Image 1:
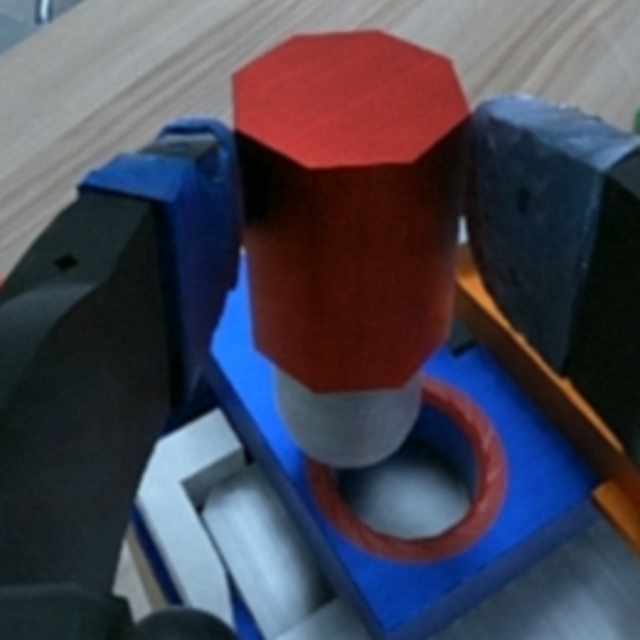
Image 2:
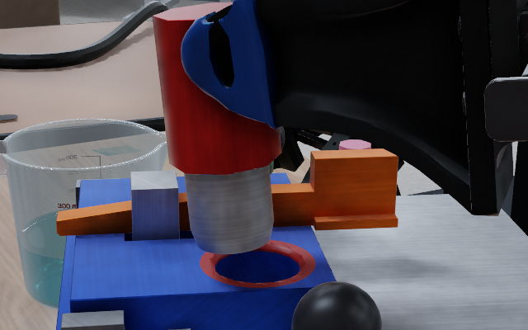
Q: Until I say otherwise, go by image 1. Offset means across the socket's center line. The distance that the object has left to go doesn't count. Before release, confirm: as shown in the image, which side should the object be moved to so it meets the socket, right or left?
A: Right

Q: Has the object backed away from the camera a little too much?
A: Yes

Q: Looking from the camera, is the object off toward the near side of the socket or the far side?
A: Far side

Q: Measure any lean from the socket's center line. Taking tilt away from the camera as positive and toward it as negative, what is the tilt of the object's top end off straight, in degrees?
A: +6°

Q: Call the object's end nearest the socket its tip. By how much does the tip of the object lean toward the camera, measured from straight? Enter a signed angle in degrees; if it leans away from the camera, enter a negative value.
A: 6°
